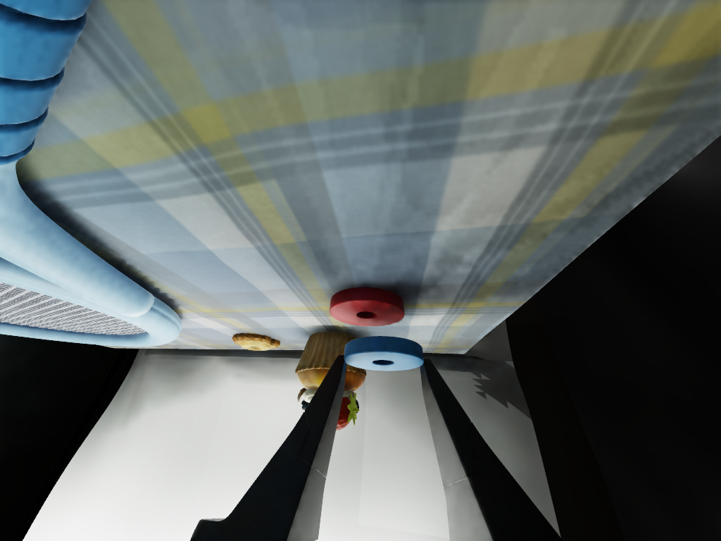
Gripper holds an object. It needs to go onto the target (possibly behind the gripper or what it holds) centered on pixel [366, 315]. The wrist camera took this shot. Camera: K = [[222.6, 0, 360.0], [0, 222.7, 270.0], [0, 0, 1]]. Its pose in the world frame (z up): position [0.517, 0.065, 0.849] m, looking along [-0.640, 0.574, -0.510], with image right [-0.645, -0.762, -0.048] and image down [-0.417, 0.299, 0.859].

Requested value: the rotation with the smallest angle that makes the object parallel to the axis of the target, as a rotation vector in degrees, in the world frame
[-3, -3, 0]
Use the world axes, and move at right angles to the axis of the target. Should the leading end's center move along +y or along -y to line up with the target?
+y
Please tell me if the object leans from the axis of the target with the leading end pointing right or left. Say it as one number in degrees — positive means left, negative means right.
0.2
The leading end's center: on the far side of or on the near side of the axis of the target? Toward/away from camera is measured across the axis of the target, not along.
Far side
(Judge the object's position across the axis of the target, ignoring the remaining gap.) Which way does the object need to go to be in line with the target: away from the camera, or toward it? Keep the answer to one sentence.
It needs to go toward the camera.
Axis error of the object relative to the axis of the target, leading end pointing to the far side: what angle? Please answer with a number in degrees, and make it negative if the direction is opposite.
4.2
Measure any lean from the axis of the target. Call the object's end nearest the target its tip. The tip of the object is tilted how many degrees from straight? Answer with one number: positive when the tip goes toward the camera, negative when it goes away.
-4.2°
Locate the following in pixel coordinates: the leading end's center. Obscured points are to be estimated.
[383, 348]
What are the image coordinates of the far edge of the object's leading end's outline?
[381, 358]
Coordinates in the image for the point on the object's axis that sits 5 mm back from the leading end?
[383, 357]
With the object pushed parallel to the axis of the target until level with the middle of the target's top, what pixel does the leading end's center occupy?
[382, 320]
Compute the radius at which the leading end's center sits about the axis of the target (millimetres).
12 mm
